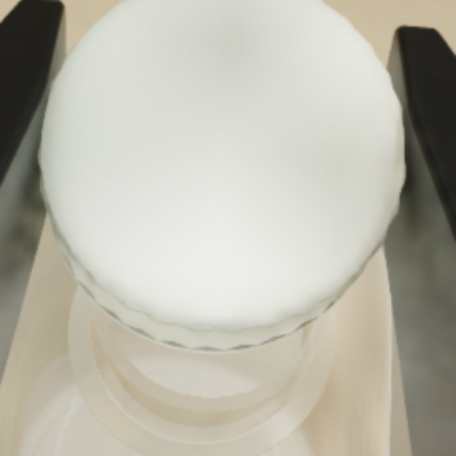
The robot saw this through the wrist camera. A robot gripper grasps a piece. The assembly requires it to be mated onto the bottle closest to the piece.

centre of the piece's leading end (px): (217,185)
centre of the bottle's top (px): (212,288)
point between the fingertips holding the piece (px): (248,34)
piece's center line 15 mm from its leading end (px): (223,153)
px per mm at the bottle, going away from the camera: 9.7
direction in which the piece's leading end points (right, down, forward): [-0.13, 0.28, 0.95]
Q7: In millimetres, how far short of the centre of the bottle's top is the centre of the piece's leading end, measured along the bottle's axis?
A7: Hard to tell from nearly end-on: about 0 to 16 mm. A side view would settle it.
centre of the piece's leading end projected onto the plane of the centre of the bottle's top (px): (210,218)
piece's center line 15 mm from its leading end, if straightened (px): (226,134)
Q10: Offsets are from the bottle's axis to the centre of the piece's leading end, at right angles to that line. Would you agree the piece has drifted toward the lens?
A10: No
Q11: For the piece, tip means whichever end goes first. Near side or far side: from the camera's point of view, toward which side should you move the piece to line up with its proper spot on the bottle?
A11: Near side
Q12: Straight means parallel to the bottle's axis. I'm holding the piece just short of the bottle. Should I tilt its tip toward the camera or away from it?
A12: Toward the camera.
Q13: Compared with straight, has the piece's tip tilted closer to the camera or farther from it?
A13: Farther from the camera.
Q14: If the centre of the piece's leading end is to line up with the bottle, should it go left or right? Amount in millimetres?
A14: right, 1.6 mm
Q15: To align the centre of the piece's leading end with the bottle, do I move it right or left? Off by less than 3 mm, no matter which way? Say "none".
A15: none
